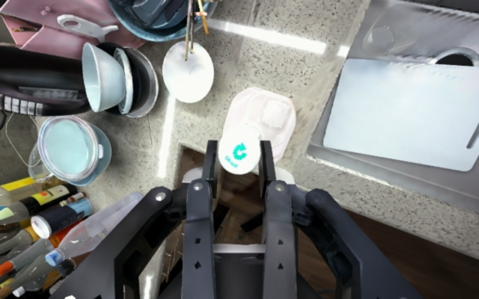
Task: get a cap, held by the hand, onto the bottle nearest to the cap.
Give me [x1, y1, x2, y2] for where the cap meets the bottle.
[200, 100, 300, 200]
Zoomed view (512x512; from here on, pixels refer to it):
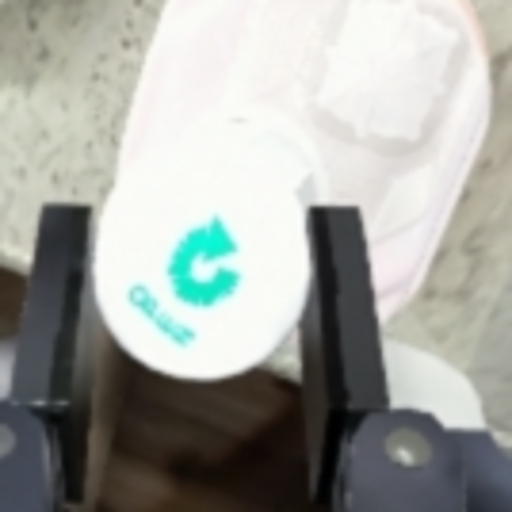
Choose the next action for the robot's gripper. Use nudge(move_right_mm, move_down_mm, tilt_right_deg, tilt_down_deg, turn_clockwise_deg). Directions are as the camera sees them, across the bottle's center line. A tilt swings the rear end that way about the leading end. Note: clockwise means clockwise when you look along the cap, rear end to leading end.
nudge(0.1, -2.6, -17, 2, 0)
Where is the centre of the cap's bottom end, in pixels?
(203, 240)
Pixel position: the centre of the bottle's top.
(214, 216)
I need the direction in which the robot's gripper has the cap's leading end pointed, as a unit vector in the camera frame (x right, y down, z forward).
[-0.01, -0.24, 0.97]
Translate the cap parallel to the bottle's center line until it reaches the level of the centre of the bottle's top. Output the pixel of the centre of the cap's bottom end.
(213, 231)
